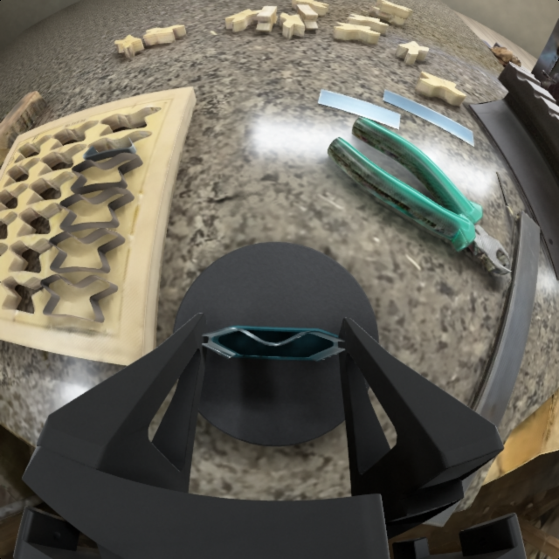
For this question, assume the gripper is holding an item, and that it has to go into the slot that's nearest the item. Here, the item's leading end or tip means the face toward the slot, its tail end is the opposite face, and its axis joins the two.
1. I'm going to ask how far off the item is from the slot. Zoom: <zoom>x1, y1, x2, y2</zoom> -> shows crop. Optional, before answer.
<zoom>130, 220, 390, 480</zoom>
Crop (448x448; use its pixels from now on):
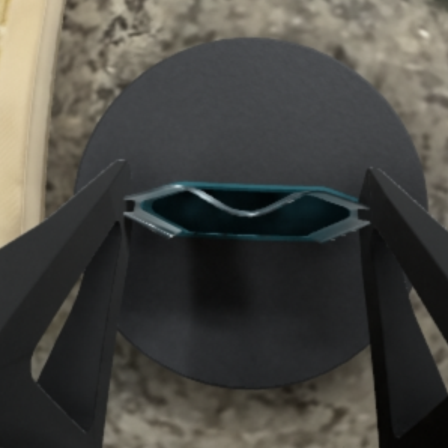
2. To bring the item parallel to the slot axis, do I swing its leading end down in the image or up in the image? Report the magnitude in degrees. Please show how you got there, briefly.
Leading end at (245, 212)
20 mm back along its center line: (246, 215)
If it were straight, that would be at (245, 211)
The difference has a component of 4.1 px down in the image
At about 4.21 px/mm, that's 4.1 / 4.21 = 1.0 mm
Its tail end leans asin(1.0 / 20) = 3° that way, so its leading end points up in the image
So: 3° down
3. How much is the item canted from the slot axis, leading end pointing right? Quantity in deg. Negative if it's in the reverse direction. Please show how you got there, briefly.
Leading end at (245, 212)
20 mm back along its center line: (246, 215)
If it were straight, that would be at (245, 211)
The difference has a component of 0.7 px right
At about 4.25 px/mm, that's 0.7 / 4.25 = 0.2 mm
Its tail end leans asin(0.2 / 20) = 1° that way, so its leading end points left
So: -1
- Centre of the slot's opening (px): (251, 212)
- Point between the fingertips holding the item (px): (247, 184)
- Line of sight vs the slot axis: 1°
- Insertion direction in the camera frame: [-0.02, 0.25, 0.97]
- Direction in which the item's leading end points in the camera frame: [-0.03, 0.21, 0.98]
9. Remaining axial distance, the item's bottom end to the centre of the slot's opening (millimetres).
Can't tell exactly from nearly end-on: probably 0 to 12 mm. A look from the side would help.
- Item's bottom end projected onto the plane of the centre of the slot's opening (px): (245, 213)
